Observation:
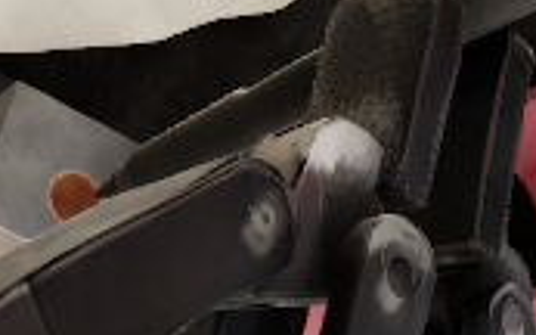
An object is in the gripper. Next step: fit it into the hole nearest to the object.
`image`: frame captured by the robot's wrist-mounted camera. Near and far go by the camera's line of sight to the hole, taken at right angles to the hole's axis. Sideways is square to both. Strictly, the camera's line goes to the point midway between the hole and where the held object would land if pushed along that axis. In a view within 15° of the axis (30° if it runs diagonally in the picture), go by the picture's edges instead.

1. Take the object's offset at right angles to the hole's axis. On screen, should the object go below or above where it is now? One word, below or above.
above

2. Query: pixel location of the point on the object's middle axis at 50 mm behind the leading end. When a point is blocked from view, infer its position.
(255, 115)

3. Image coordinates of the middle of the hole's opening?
(74, 199)

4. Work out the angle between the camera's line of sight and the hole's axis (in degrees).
31 degrees

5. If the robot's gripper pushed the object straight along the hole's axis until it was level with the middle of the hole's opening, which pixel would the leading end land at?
(79, 205)

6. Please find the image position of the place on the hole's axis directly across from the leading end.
(92, 188)

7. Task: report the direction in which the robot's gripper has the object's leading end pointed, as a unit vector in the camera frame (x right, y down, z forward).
[-0.63, 0.36, 0.68]

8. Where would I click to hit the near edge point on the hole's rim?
(54, 210)

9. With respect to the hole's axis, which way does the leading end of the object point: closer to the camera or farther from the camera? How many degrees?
Closer, 7 degrees

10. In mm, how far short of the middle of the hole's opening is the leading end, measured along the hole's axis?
8 mm

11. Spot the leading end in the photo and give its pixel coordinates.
(97, 195)

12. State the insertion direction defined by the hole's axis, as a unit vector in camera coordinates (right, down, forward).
[-0.54, 0.34, 0.77]
